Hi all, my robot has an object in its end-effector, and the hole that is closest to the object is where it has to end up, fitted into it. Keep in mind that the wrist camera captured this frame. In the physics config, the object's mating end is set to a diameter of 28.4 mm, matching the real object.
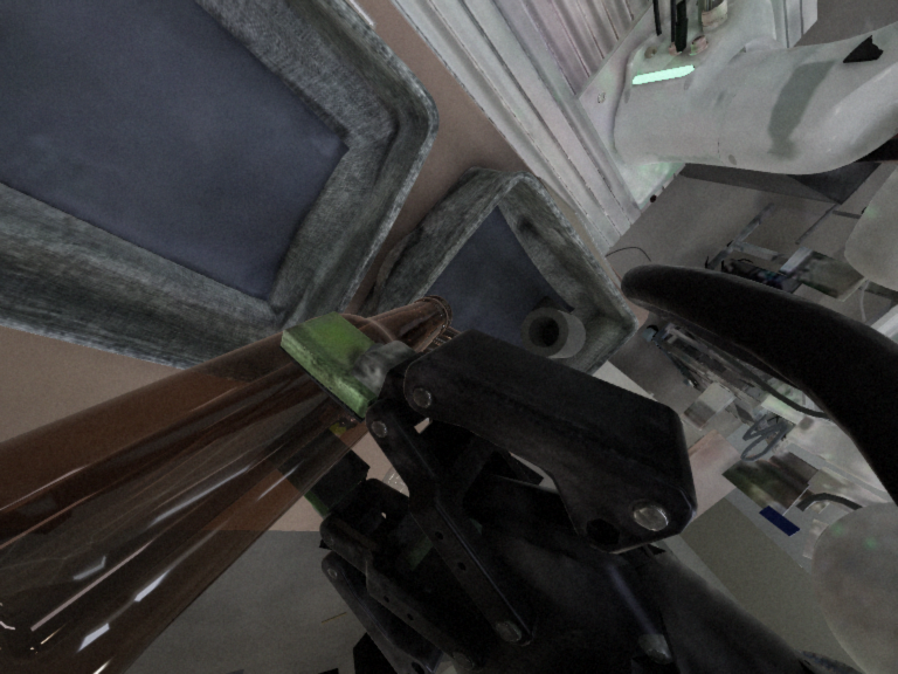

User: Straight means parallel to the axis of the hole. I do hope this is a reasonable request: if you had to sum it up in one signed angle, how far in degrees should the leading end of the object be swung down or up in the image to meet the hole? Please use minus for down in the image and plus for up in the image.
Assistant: -21°

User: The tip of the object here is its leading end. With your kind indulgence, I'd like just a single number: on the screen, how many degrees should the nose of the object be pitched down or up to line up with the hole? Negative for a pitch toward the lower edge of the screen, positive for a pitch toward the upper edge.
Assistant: -21°

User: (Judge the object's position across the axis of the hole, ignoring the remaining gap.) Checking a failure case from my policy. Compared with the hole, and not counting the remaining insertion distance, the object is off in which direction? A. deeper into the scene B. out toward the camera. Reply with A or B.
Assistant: A

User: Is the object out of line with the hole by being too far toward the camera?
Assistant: No

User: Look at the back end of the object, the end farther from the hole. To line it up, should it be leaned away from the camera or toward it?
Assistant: Away

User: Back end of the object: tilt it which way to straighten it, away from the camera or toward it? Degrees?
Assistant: Away from the camera, 18°
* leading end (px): (436, 312)
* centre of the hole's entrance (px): (543, 331)
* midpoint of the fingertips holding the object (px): (291, 381)
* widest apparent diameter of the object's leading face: 38 px
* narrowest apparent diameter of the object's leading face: 32 px
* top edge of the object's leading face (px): (436, 294)
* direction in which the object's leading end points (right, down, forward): [0.40, -0.35, 0.85]
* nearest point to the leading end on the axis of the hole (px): (448, 312)
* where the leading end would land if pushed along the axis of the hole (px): (533, 331)
